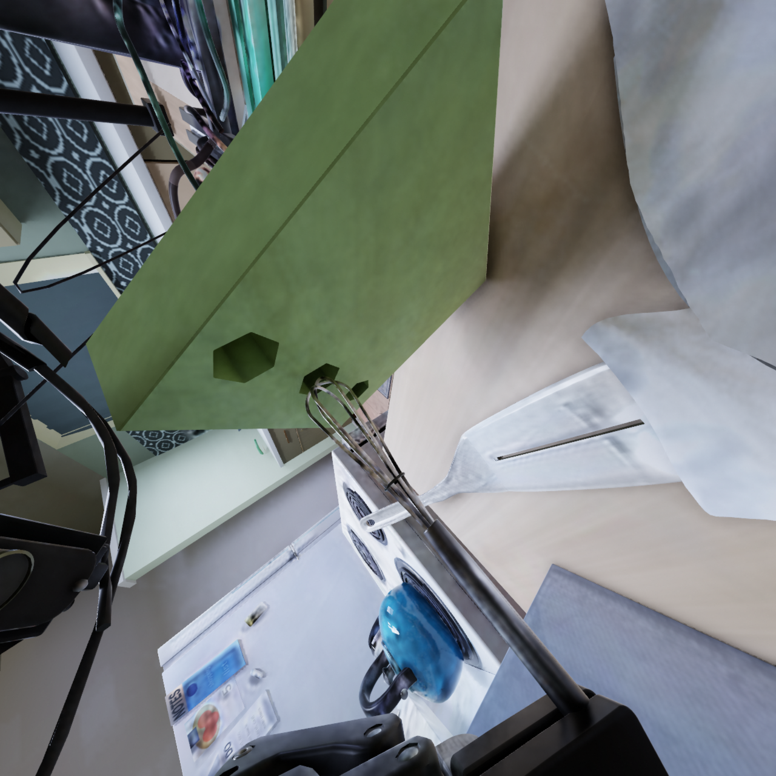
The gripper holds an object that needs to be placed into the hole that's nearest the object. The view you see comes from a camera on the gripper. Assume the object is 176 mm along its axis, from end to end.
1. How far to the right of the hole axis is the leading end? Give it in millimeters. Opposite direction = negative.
-2.2
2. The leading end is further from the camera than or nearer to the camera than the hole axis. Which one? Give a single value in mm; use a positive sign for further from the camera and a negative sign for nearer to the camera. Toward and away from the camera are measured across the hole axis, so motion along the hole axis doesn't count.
-5.7
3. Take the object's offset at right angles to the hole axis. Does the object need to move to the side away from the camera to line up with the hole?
Yes
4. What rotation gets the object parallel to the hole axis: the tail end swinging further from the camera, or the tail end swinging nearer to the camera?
Further
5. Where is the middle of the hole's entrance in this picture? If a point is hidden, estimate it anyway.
(319, 380)
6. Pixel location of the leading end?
(315, 383)
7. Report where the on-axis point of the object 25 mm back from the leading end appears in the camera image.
(352, 429)
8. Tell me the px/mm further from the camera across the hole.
1.2
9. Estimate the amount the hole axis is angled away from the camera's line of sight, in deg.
59
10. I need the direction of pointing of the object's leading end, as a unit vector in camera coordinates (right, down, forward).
[-0.64, -0.67, 0.38]
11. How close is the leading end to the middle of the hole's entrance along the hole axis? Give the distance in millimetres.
3.3 mm
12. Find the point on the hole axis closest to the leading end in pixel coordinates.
(324, 385)
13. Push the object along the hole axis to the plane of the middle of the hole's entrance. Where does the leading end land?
(311, 377)
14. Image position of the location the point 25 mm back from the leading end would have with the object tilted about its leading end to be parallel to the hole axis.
(352, 431)
